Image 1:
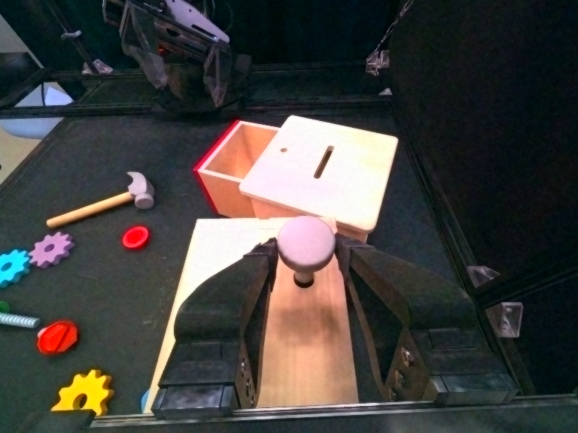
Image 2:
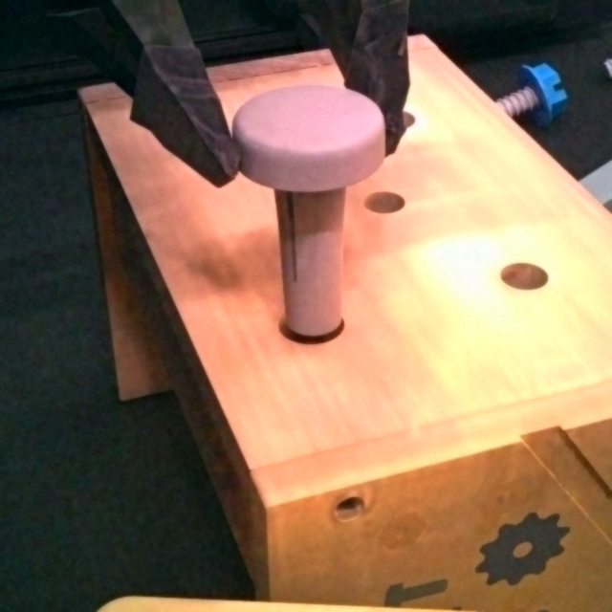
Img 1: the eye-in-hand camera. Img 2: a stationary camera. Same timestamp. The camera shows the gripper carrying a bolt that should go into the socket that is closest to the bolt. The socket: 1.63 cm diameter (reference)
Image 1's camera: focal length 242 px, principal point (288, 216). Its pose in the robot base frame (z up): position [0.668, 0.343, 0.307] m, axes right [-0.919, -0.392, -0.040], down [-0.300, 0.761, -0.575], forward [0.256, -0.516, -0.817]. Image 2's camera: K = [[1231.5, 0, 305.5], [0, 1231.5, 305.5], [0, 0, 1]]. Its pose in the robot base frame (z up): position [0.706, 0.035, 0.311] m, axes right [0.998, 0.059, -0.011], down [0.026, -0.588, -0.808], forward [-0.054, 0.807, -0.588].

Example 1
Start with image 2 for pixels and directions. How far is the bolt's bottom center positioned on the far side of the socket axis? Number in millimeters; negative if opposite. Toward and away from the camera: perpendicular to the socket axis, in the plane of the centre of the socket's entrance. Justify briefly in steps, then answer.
Image 2: bottom at (313, 320), socket at (311, 324)
Image 1: bottom at (304, 274), socket at (304, 277)
Let g be the gap along the axis, d the offset away from image 2's camera, and s the offset to the right in image 2
s ≈ 0.6 mm
In image 2 it looks 0.9 mm out along the axis: 0.8 g + 0.6 d = 0.9
In image 1 it looks 2.4 mm out along the axis: 0.36 g - 0.9 d + 0.25 s = 2.4
Solving: g = 2.3 mm, d = -1.6 mm
Answer: -1.6
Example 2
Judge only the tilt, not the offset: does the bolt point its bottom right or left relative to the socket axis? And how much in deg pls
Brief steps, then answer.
Bottom at (313, 320)
50 mm back along its center line: (308, 138)
If it were straight, that would be at (312, 139)
The difference has a component of 3.5 px left
At about 4.51 px/mm, that's 3.5 / 4.51 = 0.8 mm
Its tail end leans asin(0.8 / 50) = 1° that way, so its bottom points right
Answer: right, 1 degree
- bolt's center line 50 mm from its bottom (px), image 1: (306, 243)
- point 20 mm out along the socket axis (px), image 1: (304, 266)
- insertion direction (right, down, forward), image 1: [0.04, 0.57, 0.82]
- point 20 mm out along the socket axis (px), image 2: (310, 256)
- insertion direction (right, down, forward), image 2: [0.01, 0.81, 0.59]
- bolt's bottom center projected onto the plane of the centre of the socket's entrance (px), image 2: (313, 327)
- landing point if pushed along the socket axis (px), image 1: (304, 275)
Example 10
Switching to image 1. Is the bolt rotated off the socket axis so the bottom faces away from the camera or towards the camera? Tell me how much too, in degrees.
away, 1 degree
